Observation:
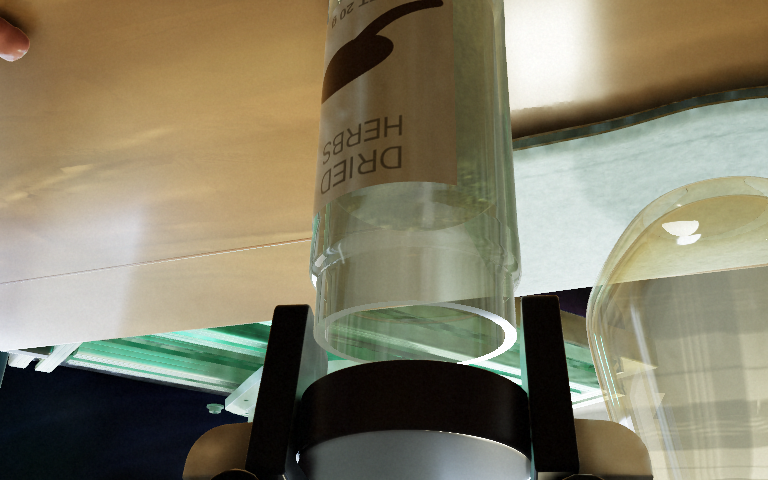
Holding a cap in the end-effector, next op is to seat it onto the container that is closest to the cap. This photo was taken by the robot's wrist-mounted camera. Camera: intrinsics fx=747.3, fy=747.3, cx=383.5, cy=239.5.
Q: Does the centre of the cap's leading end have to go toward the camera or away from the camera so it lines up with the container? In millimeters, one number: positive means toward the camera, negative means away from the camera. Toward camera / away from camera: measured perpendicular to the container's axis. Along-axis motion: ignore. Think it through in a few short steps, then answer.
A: Leading end at (415, 408), container at (414, 338)
Gap along the axis ≈ 11.6 mm
Pushed straight on, it lands at (416, 350)
Its miss has a component of 12.2 px away from the camera
Scale that way ≈ 1.68 px/mm
Offset = 12.2 / 1.68 = 7.3 mm
So: 7.3
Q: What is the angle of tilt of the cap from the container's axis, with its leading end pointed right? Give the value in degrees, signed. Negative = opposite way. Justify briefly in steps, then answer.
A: Leading end at (415, 408)
10 mm back along its center line: (415, 460)
If it were straight, that would be at (415, 462)
The difference has a component of 0.4 px left
At about 5.4 px/mm, that's 0.4 / 5.4 = 0.1 mm
Its rear end leans asin(0.1 / 10) = 1° that way, so its leading end points right
So: 1
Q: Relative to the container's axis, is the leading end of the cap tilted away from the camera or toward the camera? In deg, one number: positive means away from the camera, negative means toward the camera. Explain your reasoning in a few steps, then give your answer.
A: Leading end at (415, 408)
10 mm back along its center line: (415, 460)
If it were straight, that would be at (415, 462)
The difference has a component of 1.4 px toward the camera
At about 1.02 px/mm, that's 1.4 / 1.02 = 1.4 mm
Its rear end leans asin(1.4 / 10) = 8° that way, so its leading end points away from the camera
So: 8
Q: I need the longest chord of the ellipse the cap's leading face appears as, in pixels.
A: 231 px
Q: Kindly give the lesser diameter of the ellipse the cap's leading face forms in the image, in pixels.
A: 89 px
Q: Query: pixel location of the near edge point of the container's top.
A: (414, 300)
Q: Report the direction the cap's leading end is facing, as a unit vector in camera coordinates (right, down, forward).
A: [0.03, -0.82, 0.57]
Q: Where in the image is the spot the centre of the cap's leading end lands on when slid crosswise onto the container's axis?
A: (414, 398)
